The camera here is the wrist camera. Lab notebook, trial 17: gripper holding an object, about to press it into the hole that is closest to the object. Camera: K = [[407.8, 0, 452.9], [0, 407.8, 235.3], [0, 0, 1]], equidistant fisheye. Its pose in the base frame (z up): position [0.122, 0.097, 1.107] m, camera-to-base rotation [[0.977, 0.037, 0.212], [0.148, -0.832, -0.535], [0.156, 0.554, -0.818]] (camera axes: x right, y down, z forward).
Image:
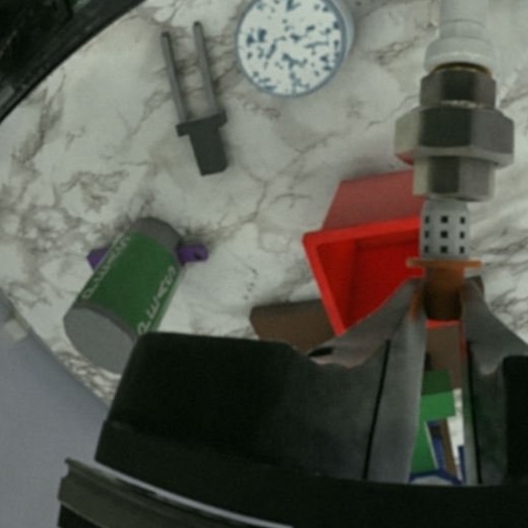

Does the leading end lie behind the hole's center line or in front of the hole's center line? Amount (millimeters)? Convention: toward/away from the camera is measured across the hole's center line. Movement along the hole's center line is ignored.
Can't tell exactly from this view: probably between 6.0 mm in front and 12.0 mm behind. I'd look again from closer, or from another side.
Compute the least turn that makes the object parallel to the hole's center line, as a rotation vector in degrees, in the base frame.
[3, 0, 0]
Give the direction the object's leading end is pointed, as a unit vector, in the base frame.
[-0.01, 0.81, -0.59]
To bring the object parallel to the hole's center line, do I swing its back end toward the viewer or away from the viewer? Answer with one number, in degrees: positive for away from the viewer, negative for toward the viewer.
+3
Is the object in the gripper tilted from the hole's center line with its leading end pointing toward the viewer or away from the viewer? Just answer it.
away
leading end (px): [446, 201]
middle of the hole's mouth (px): [453, 199]
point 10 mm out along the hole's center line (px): [452, 228]
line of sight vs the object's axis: 83°
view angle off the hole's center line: 85°
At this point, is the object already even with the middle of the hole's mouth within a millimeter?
yes
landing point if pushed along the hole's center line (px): [446, 200]
